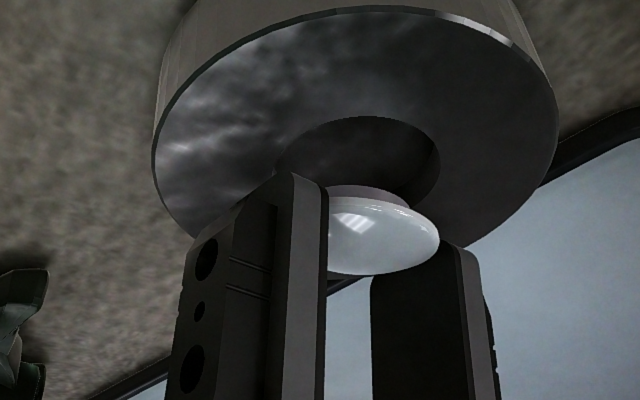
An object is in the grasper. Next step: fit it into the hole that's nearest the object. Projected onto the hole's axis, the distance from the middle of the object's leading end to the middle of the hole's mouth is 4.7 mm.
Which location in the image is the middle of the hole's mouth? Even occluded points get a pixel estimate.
(356, 176)
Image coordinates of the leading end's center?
(356, 209)
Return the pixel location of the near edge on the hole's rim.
(348, 117)
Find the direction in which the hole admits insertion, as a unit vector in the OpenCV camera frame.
[-0.08, -0.79, 0.61]
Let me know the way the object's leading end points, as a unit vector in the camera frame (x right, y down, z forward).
[0.10, -0.90, 0.43]
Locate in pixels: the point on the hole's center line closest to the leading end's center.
(359, 197)
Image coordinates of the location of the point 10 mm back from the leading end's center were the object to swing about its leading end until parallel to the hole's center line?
(362, 256)
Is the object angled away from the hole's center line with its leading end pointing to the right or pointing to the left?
Right
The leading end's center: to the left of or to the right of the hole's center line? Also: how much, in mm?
1 mm left
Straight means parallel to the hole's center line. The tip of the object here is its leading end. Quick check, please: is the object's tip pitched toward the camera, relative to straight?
Yes
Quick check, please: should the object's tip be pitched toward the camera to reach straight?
No
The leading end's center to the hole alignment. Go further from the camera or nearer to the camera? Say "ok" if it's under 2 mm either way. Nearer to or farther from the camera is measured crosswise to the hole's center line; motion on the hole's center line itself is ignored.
Nearer
